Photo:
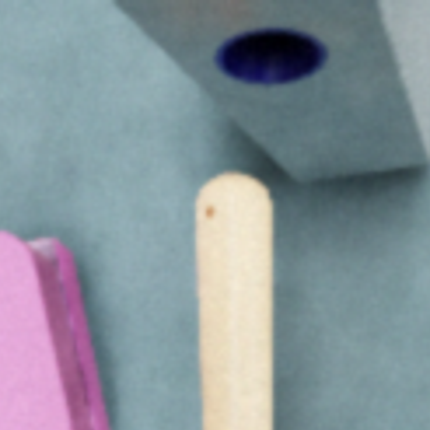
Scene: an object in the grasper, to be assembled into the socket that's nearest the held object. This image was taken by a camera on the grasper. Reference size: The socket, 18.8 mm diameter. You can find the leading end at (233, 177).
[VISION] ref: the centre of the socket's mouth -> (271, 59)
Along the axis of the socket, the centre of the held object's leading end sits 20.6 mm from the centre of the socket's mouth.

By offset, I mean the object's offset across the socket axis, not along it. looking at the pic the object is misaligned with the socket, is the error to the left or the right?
to the left

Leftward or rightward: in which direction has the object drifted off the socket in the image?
Leftward
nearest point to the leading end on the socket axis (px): (271, 181)

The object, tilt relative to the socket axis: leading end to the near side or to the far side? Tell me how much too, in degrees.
0 degrees

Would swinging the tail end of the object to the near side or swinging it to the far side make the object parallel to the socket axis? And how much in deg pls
0 degrees
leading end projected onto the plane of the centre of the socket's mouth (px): (230, 53)
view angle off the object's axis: 74 degrees

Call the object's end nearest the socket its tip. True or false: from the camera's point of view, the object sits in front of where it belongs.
True

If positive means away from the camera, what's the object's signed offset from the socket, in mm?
-2.6 mm
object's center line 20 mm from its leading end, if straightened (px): (235, 287)
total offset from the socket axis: 8.1 mm
